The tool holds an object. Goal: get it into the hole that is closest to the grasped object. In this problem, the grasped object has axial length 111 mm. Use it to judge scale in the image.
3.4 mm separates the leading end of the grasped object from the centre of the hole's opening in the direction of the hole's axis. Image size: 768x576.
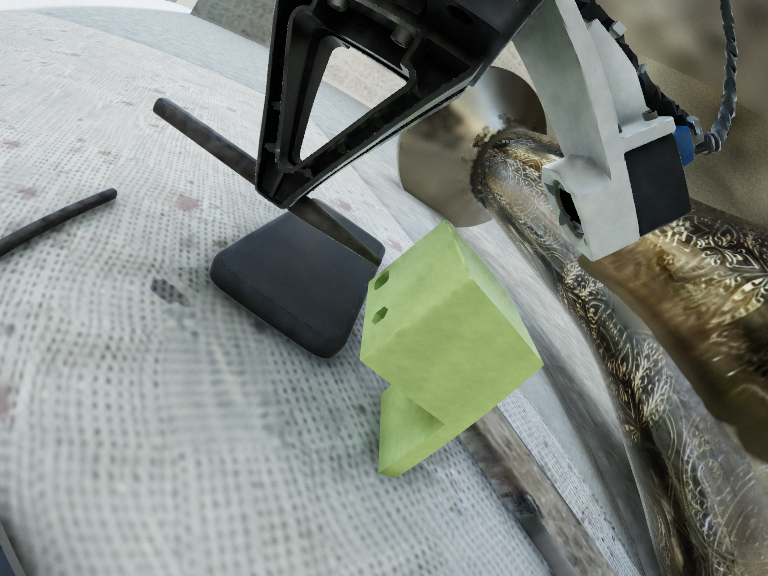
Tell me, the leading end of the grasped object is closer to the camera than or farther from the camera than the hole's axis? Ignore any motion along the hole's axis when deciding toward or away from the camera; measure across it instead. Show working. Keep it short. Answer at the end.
Leading end at (380, 263), hole at (381, 280)
Gap along the axis ≈ 3.4 mm
Pushed straight in, it lands at (386, 270)
Its miss has a component of 3.6 px farther from the camera
Scale that way ≈ 0.93 px/mm
Offset = 3.6 / 0.93 = 3.9 mm
So: farther
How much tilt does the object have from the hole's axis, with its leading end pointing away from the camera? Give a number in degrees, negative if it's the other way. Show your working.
If it were straight, the object would be seen about 73° from end-on
It's seen about 85° from end-on
Its tail end leans 85 - 73 = 12° farther from the camera, so its leading end points closer to the camera
So: -12
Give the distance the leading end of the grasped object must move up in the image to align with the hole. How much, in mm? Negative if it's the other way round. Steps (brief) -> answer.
Leading end at (380, 263), hole at (381, 280)
Gap along the axis ≈ 3.4 mm
Pushed straight in, it lands at (386, 270)
Its miss has a component of 11.0 px up in the image
Scale that way ≈ 2.87 px/mm
Offset = 11.0 / 2.87 = 3.8 mm
So: -3.8
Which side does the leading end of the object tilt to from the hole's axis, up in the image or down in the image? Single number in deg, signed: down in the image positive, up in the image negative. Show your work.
Leading end at (380, 263)
50 mm back along its center line: (267, 181)
If it were straight, that would be at (274, 162)
The difference has a component of 18.4 px down in the image
At about 2.95 px/mm, that's 18.4 / 2.95 = 6.2 mm
Its tail end leans asin(6.2 / 50) = 7° that way, so its leading end points up in the image
So: -7
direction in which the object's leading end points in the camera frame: [0.80, 0.58, 0.14]
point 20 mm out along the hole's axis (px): (339, 240)
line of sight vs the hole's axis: 71°
